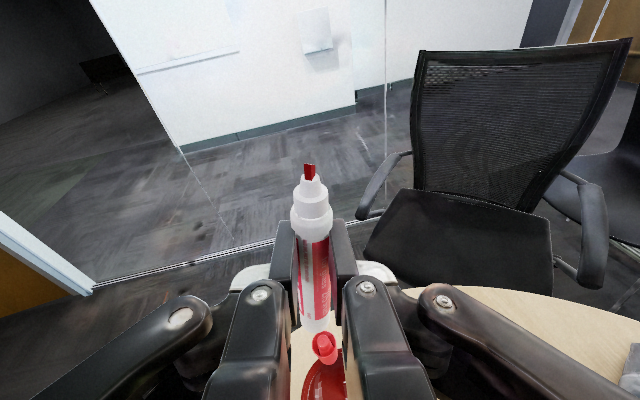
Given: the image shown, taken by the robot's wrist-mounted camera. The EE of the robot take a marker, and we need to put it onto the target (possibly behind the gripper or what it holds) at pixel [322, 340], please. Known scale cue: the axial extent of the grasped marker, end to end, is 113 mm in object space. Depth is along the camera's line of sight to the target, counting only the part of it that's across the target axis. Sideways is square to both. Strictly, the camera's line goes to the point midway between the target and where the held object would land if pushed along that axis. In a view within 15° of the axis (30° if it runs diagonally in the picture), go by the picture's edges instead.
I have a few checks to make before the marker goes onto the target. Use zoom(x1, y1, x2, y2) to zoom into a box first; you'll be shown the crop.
zoom(270, 270, 370, 370)
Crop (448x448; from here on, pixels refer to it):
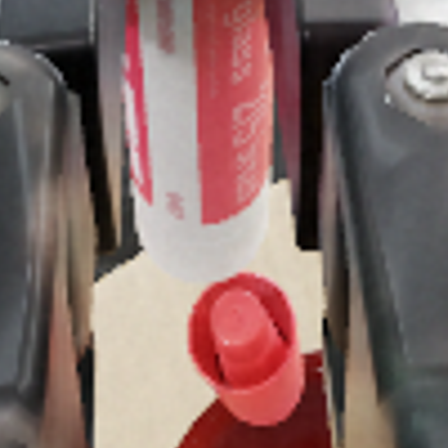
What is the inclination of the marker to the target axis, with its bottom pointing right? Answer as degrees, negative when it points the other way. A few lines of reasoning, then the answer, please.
Bottom at (202, 218)
30 mm back along its center line: (198, 103)
If it were straight, that would be at (155, 105)
The difference has a component of 39.6 px right
At about 8.36 px/mm, that's 39.6 / 8.36 = 4.7 mm
Its tail end leans asin(4.7 / 30) = 9° that way, so its bottom points left
Answer: -9
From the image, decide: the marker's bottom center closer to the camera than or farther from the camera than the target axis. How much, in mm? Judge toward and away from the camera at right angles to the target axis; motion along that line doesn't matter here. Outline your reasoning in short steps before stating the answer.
Bottom at (202, 218), target at (235, 316)
Gap along the axis ≈ 40.6 mm
Pushed straight on, it lands at (250, 334)
Its miss has a component of 23.1 px closer to the camera
Scale that way ≈ 6.41 px/mm
Offset = 23.1 / 6.41 = 3.6 mm
Answer: Closer, 3.6 mm
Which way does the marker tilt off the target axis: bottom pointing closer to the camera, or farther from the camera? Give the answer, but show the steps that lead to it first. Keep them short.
Bottom at (202, 218)
30 mm back along its center line: (198, 103)
If it were straight, that would be at (155, 105)
The difference has a component of 15.7 px closer to the camera
At about 7.28 px/mm, that's 15.7 / 7.28 = 2.2 mm
Its tail end leans asin(2.2 / 30) = 4° that way, so its bottom points farther from the camera
Answer: Farther
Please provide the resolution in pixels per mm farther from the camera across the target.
6.3
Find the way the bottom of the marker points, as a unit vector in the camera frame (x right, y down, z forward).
[0.01, 0.77, 0.64]
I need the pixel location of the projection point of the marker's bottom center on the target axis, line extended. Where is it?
(186, 199)
